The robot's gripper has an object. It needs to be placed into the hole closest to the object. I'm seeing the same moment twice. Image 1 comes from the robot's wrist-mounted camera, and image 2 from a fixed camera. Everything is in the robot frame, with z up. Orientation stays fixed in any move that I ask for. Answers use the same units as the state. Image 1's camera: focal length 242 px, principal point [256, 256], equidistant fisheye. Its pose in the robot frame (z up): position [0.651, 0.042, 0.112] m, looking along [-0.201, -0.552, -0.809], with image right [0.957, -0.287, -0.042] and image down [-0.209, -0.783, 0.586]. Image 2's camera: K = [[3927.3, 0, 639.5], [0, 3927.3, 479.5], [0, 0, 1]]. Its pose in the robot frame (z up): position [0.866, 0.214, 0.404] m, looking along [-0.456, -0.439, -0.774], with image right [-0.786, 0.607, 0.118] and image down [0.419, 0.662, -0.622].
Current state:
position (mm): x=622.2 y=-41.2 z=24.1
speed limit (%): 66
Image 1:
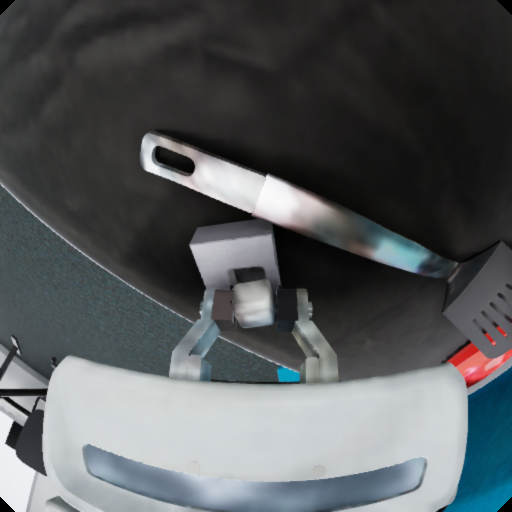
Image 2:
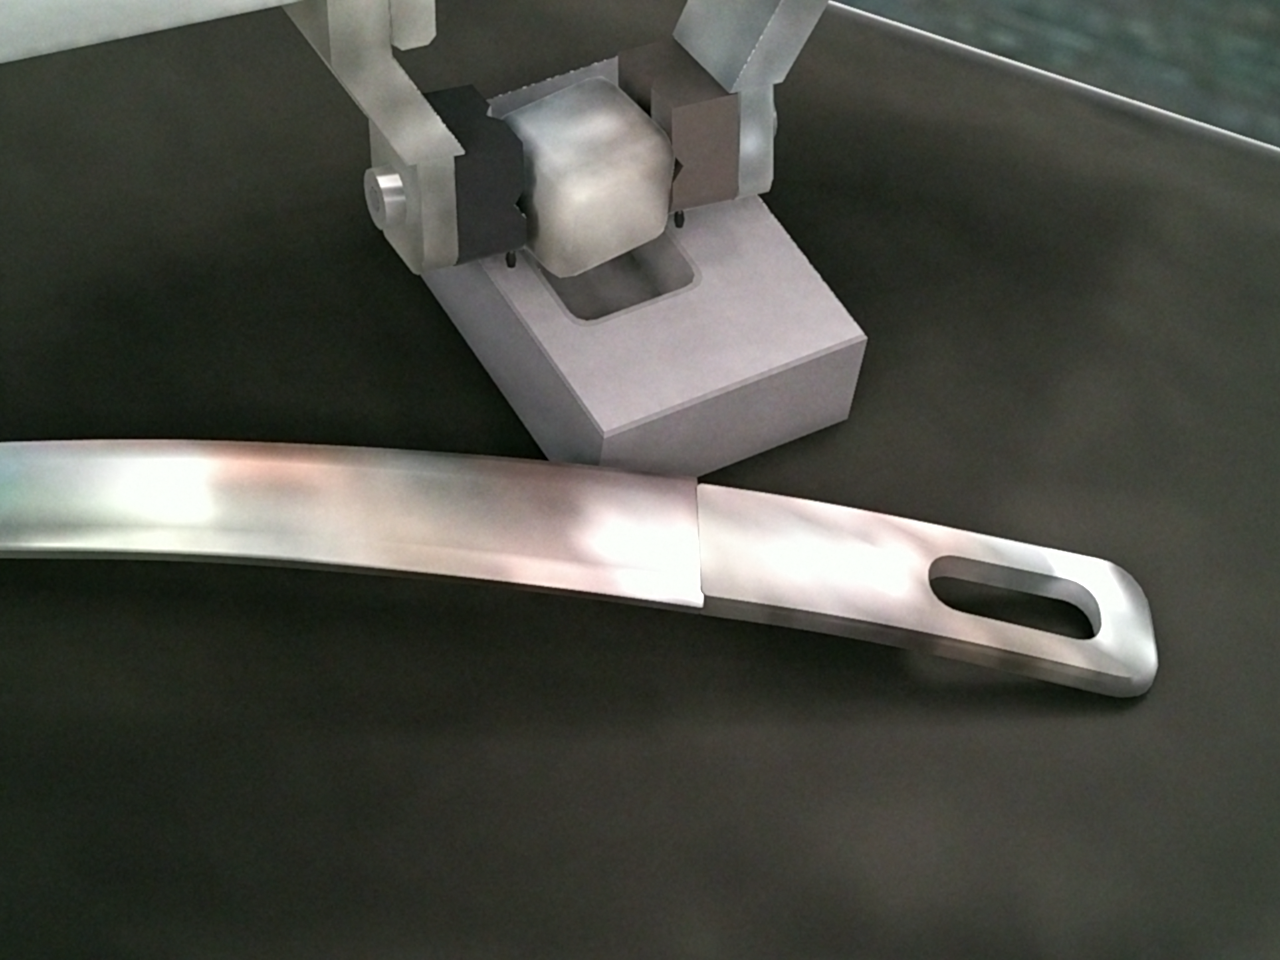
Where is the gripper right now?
x=622.2 y=-41.2 z=24.1
